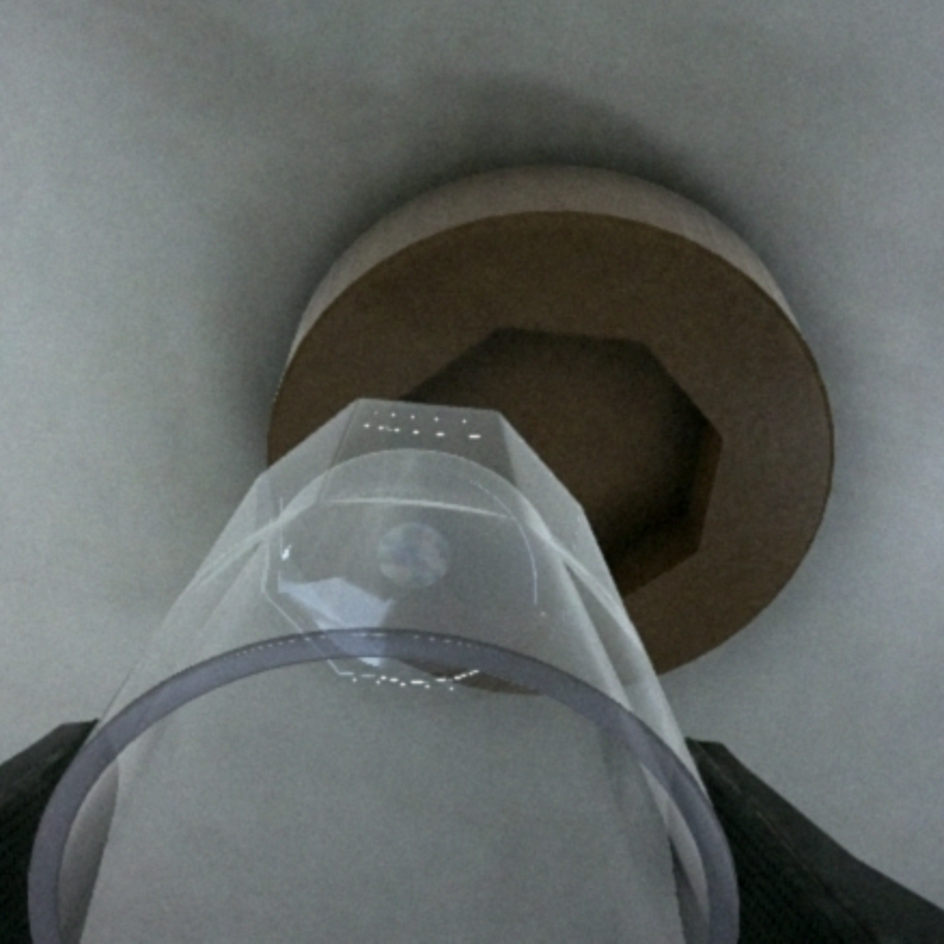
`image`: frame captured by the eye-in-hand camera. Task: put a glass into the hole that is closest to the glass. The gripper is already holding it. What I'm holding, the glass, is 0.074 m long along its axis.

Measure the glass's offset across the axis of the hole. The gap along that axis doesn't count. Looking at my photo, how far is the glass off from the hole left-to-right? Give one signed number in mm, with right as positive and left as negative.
-19.4 mm
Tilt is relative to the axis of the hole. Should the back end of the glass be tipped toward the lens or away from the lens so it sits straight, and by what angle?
Away from the lens, 6.5°
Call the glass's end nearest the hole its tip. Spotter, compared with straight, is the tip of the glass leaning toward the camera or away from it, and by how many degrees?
Away from the camera, 6.5°
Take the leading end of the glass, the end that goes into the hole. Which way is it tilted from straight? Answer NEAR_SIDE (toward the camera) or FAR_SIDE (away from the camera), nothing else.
FAR_SIDE
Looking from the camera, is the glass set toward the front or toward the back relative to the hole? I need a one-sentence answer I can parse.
It is set toward the back.
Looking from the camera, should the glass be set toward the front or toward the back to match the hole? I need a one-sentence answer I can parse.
It should be set toward the front.
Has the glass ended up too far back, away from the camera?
Yes
